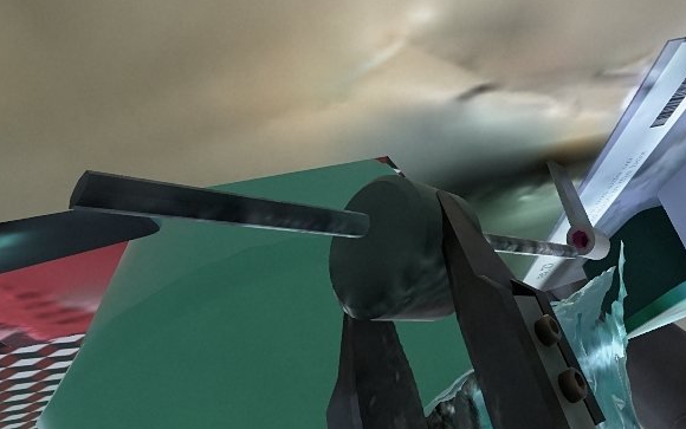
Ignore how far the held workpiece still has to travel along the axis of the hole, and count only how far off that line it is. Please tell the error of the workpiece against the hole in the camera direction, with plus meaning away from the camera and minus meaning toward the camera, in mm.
-2.2 mm
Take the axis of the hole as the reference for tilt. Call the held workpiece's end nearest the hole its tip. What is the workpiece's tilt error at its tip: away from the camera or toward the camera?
The tip is off by 2° toward the camera.
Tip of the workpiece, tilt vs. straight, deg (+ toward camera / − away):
2°
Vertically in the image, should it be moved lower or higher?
Higher
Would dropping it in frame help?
No
